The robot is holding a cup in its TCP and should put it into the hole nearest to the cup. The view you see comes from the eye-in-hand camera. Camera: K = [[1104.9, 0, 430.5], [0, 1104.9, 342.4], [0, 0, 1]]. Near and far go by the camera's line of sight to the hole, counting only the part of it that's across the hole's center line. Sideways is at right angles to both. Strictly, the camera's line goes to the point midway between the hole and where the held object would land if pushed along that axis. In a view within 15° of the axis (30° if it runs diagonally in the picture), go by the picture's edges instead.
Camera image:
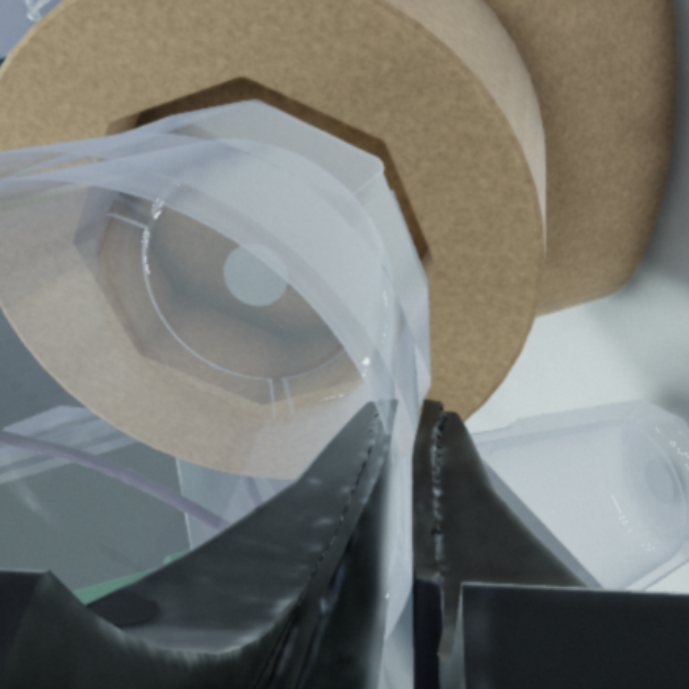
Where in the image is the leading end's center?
[260, 269]

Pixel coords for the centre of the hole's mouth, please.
[253, 255]

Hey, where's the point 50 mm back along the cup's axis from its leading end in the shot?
[180, 370]

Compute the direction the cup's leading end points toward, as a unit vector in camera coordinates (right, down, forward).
[0.11, -0.38, 0.92]

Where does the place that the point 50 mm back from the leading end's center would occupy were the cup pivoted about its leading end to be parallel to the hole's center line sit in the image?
[191, 419]

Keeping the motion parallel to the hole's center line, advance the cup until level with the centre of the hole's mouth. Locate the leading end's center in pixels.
[269, 249]

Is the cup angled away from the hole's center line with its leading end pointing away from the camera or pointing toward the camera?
away

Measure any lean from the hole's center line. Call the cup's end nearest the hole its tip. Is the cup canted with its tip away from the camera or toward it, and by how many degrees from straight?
Tip away from the camera, 9°

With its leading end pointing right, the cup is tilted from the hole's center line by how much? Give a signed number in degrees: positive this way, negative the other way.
6

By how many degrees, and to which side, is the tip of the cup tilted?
6° to the right

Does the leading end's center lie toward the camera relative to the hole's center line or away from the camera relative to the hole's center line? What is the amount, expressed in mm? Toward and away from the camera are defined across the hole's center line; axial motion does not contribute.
toward, 3.0 mm

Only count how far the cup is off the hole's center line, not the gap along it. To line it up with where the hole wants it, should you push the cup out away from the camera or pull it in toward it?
Push out

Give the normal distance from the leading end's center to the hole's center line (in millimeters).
3.9 mm
